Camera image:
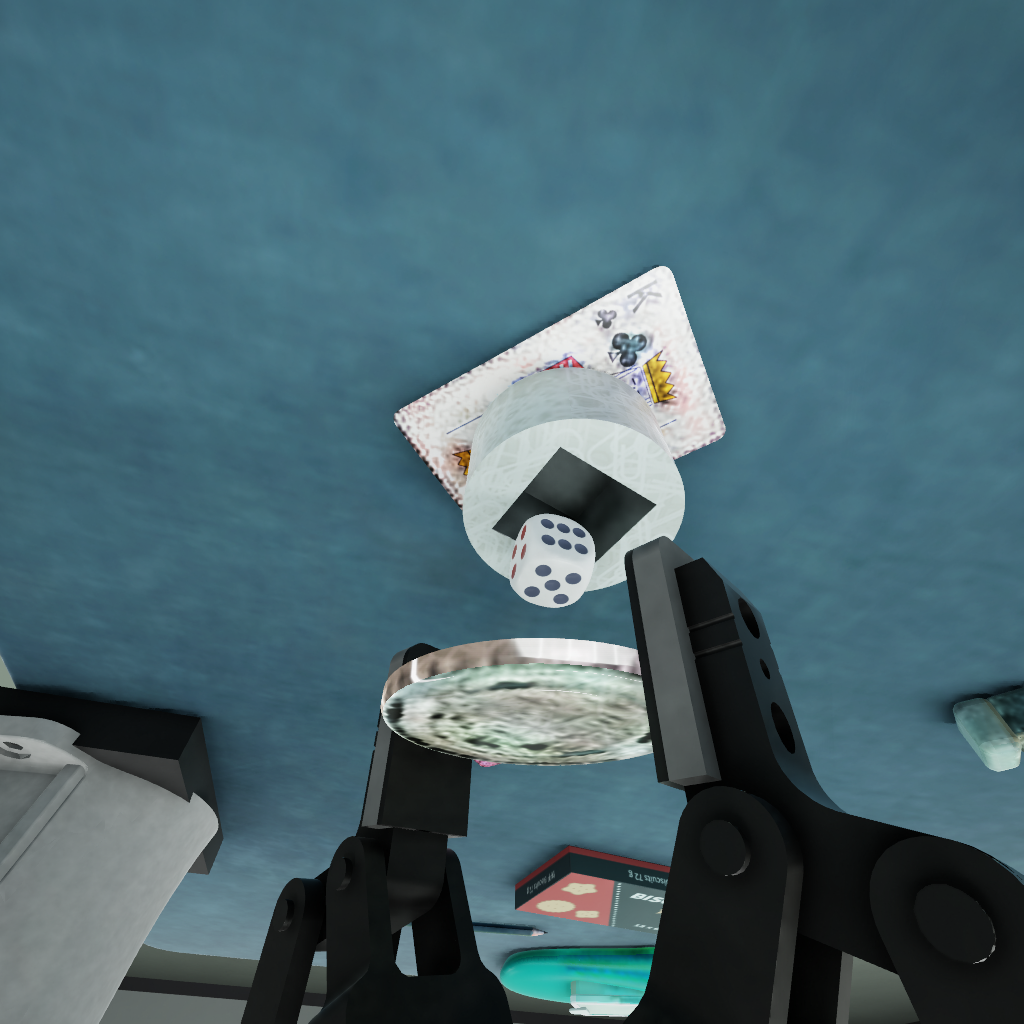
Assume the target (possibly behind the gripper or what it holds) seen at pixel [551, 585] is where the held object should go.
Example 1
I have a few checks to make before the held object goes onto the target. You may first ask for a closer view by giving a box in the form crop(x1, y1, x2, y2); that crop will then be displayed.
crop(340, 450, 810, 920)
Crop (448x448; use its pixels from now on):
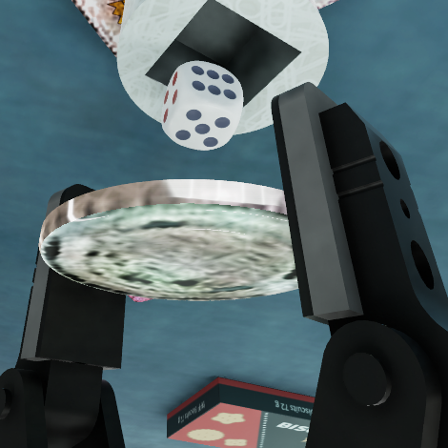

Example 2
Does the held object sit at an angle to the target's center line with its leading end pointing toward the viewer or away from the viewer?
Toward

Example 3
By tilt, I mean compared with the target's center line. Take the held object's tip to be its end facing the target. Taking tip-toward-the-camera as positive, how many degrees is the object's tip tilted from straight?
12 degrees

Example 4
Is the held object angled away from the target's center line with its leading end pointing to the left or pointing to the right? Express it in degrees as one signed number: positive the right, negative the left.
1
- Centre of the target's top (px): (202, 128)
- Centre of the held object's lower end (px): (190, 244)
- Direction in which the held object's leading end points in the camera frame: [0.03, -0.78, 0.63]
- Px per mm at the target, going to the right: 3.9
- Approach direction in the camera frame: [0.02, -0.62, 0.78]
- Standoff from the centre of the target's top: 32.1 mm
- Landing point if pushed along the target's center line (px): (188, 128)
